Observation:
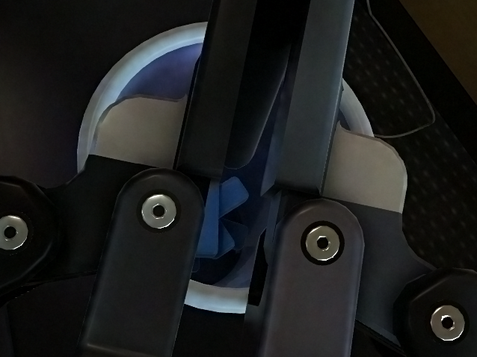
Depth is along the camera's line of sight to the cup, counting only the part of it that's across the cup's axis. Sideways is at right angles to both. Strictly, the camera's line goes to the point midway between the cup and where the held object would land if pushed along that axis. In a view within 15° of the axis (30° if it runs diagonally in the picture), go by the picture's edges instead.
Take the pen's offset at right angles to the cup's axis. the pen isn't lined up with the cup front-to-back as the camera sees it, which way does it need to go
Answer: back, away from the camera

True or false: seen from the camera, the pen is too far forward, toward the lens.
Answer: True

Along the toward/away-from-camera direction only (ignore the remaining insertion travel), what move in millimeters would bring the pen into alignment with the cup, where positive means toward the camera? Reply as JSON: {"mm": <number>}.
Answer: {"mm": -4}

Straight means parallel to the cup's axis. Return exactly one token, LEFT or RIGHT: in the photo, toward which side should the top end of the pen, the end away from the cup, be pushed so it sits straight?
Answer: RIGHT

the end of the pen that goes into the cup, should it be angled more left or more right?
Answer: left

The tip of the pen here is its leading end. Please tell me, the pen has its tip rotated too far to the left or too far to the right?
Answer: Too far to the right.
